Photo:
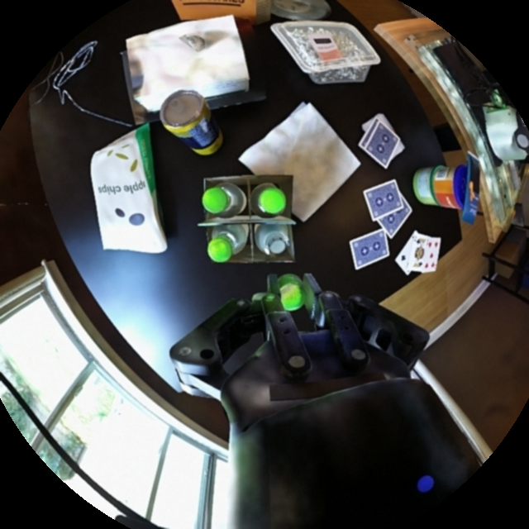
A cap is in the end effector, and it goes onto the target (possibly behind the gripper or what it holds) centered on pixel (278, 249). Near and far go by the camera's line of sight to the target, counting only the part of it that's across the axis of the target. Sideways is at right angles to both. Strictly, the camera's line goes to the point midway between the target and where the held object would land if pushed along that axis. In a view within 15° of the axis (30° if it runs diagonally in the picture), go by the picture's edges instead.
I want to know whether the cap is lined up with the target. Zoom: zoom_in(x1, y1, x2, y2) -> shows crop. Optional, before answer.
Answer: zoom_in(260, 230, 360, 330)
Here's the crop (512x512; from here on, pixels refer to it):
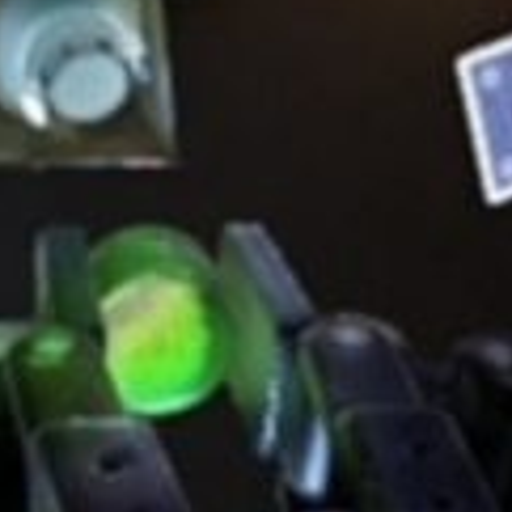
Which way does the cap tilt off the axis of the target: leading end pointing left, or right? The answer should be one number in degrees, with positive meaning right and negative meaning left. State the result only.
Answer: 0
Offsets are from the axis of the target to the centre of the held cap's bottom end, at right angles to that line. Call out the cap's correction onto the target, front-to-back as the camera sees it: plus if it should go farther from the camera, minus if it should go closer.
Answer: -23.6 mm
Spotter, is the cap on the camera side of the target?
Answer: No
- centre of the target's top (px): (94, 98)
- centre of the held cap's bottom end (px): (142, 296)
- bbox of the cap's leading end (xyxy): [66, 225, 216, 362]
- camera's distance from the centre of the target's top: 20.7 cm
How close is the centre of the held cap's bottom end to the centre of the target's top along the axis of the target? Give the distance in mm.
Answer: Can't tell exactly when looking along the axis: about 38 to 60 mm. A look from the side would settle it.
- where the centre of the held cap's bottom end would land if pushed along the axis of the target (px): (110, 213)
